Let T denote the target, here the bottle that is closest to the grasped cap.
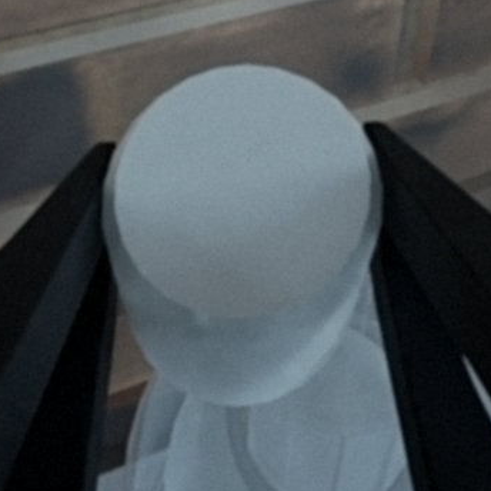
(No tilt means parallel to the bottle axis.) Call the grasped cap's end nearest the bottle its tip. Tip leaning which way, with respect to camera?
Away from the camera.
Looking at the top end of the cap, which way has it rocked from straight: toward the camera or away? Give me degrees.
Toward the camera, 12°
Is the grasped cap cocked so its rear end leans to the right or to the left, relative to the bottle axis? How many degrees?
right, 1 degree
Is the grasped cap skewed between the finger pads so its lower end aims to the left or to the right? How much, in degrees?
0 degrees
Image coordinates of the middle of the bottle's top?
(337, 329)
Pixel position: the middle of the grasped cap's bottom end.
(241, 266)
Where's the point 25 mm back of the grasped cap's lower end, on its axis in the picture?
(242, 193)
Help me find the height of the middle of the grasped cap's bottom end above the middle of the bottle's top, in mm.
14.7 mm
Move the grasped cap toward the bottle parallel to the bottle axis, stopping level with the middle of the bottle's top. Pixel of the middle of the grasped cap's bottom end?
(240, 317)
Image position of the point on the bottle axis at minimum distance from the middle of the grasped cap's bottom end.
(345, 278)
